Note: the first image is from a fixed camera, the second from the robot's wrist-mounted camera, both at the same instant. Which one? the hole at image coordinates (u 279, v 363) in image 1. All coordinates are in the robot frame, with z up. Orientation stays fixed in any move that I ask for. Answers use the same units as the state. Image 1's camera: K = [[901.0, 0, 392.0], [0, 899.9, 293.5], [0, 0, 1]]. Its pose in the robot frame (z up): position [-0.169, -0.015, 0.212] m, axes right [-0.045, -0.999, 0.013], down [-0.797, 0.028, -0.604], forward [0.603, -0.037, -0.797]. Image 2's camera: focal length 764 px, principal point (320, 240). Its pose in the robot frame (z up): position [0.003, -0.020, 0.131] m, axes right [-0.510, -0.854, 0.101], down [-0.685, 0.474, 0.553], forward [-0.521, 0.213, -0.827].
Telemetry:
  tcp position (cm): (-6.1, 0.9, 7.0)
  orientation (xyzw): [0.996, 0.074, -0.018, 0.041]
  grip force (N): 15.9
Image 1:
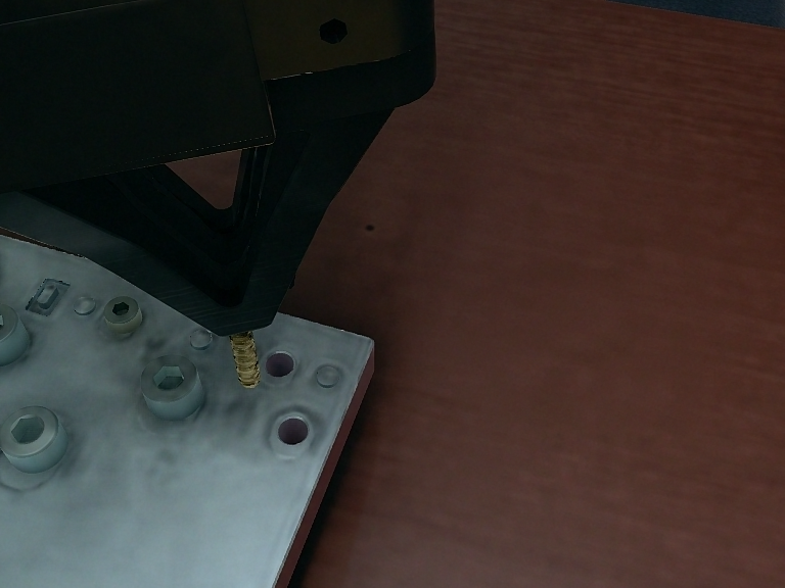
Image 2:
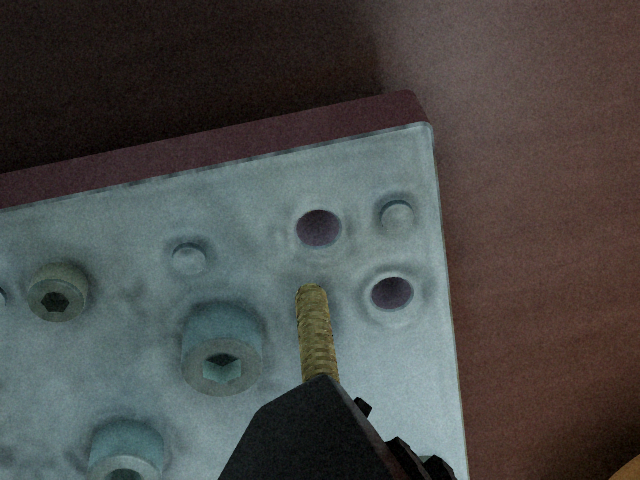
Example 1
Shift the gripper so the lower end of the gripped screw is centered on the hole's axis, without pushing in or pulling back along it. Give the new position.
(-5.4, 0.3, 7.0)
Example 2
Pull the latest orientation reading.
[0.996, 0.074, -0.018, 0.041]
